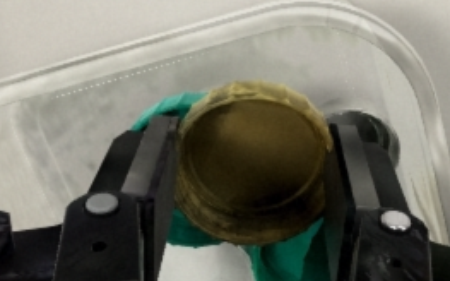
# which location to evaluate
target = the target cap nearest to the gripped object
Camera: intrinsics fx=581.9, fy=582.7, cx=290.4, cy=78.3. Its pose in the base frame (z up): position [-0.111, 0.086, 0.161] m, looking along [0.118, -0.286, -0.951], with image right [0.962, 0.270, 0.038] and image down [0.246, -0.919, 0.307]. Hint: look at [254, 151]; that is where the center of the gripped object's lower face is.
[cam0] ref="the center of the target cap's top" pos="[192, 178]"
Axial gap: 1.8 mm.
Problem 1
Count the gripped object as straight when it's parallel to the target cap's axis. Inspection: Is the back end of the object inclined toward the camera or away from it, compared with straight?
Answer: The back end is inclined 3° away from the camera.
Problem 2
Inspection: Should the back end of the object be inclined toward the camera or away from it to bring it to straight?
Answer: The back end should be inclined 3° toward the camera.
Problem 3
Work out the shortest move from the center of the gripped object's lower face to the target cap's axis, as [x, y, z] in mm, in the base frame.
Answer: [-13.2, -12.1, 0.0]
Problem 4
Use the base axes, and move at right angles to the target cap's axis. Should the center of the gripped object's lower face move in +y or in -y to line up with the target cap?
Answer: -y
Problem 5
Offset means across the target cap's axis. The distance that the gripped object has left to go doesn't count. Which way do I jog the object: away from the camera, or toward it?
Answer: away
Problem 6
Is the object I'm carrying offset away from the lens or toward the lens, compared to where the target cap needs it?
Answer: It's offset toward the lens.
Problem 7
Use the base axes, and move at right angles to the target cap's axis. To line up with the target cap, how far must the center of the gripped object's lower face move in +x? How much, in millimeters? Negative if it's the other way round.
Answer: -13.2
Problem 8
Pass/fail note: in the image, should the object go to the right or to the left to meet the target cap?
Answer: To the left
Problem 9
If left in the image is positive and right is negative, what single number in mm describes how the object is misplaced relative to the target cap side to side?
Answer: -14.2 mm
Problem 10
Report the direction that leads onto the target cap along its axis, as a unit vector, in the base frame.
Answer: [0.00, 0.00, -1.00]
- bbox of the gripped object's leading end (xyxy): [174, 77, 332, 218]
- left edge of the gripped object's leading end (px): [174, 140]
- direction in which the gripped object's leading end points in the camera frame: [-0.04, -0.36, 0.93]
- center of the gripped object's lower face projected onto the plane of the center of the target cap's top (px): [254, 148]
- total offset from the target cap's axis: 17.9 mm
